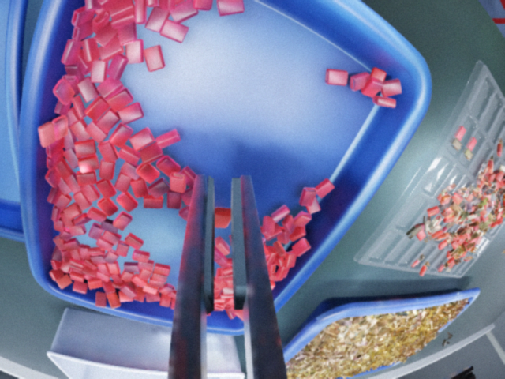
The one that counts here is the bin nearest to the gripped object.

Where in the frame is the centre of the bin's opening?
(187, 209)
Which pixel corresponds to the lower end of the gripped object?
(221, 212)
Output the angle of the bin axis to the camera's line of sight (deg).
36
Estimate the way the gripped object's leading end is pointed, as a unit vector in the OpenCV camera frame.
[-0.05, -0.83, 0.55]
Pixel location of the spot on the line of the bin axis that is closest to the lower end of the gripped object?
(186, 228)
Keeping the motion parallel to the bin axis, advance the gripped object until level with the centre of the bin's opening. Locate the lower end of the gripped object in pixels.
(219, 194)
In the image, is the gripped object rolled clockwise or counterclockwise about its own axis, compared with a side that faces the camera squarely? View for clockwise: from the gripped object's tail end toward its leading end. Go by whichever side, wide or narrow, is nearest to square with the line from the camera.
Clockwise
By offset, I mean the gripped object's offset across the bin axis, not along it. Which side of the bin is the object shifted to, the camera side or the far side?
The camera side, 8.6 mm.
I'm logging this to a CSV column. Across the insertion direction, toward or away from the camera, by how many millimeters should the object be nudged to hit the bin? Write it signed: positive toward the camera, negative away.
-8.6
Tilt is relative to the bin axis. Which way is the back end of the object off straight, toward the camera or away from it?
Away from the camera, by 25°.
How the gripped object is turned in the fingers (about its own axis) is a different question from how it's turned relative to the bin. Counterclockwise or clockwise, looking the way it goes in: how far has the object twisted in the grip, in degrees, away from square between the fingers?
clockwise, 13 degrees
